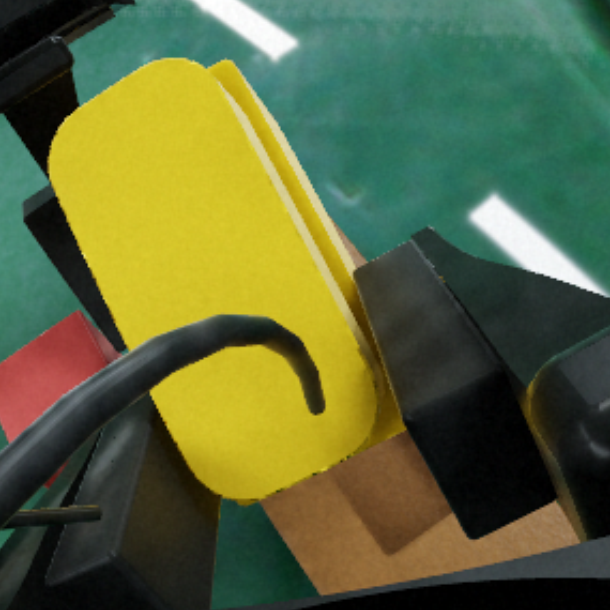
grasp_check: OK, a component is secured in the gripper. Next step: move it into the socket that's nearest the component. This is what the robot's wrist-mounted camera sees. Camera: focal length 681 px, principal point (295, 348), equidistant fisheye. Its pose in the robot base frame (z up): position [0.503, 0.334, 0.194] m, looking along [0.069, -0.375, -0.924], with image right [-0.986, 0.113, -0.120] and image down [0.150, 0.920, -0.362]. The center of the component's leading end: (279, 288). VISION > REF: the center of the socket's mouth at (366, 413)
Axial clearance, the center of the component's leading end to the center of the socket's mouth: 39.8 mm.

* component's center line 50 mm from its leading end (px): (209, 274)
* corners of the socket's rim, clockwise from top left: (244, 351), (346, 285), (496, 479), (387, 558)
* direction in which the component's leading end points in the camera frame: [0.16, -0.05, 0.99]
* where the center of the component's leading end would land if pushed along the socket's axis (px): (301, 356)
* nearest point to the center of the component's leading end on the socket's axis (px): (362, 357)
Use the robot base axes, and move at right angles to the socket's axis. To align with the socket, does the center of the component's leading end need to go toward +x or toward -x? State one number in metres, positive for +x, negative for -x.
-0.0143
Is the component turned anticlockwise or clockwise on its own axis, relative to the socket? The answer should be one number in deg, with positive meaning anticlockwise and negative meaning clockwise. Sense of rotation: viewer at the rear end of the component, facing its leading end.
-9
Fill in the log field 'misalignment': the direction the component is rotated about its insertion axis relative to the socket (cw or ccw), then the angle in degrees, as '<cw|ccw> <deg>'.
cw 9
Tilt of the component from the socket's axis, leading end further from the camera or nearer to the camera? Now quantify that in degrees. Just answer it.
further, 23 deg
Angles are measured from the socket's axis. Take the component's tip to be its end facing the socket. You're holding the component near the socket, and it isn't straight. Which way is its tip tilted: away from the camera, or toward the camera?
away
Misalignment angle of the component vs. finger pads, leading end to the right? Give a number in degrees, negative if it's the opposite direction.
-1
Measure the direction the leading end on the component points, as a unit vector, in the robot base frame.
[-0.10, -0.40, -0.91]
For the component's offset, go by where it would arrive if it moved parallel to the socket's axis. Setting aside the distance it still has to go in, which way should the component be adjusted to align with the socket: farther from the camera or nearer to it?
Nearer
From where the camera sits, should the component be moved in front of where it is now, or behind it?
in front
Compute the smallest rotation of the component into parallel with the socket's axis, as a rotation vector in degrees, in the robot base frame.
[23, -6, 0]
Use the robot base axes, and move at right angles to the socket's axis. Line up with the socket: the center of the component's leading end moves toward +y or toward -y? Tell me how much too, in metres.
+y, 0.0176 m
